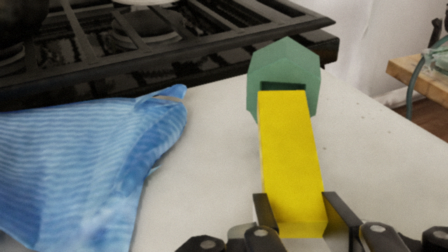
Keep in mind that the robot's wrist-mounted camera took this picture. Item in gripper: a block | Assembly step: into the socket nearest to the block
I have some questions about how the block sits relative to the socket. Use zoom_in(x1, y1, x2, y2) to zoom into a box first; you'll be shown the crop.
zoom_in(150, 22, 380, 252)
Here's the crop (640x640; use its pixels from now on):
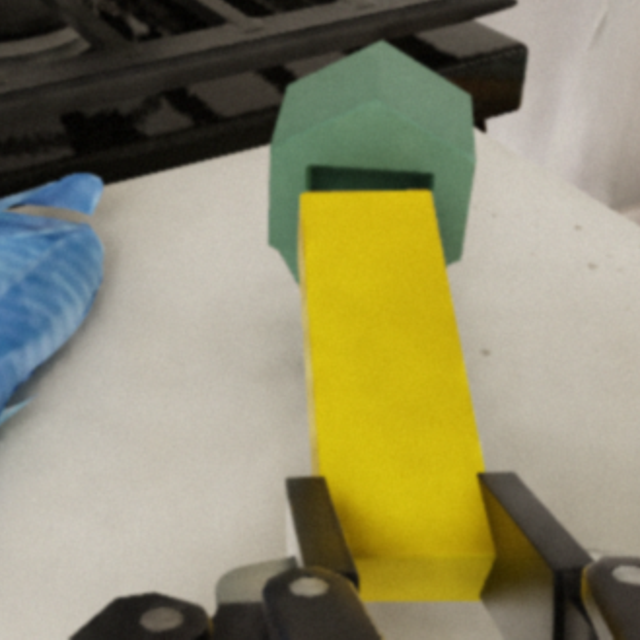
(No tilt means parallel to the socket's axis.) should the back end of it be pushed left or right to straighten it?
left
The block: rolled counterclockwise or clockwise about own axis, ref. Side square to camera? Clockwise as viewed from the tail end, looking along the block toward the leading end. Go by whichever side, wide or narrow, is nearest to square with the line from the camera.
Clockwise
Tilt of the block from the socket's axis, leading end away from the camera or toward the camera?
Toward
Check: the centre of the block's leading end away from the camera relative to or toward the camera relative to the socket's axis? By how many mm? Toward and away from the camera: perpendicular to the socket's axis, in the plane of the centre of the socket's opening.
Toward, 3.6 mm
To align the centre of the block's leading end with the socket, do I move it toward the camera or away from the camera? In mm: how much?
Away, 3.6 mm
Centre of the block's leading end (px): (362, 219)
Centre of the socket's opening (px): (366, 206)
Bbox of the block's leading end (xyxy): [297, 187, 431, 249]
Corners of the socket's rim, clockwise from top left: (306, 164), (435, 173), (425, 246), (303, 236)
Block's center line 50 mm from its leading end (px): (386, 411)
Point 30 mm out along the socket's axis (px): (359, 278)
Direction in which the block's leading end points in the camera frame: [0.01, -0.76, 0.65]
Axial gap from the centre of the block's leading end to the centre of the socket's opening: 12.3 mm
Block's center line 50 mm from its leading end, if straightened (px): (346, 362)
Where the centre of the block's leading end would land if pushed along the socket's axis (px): (364, 192)
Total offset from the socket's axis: 3.7 mm
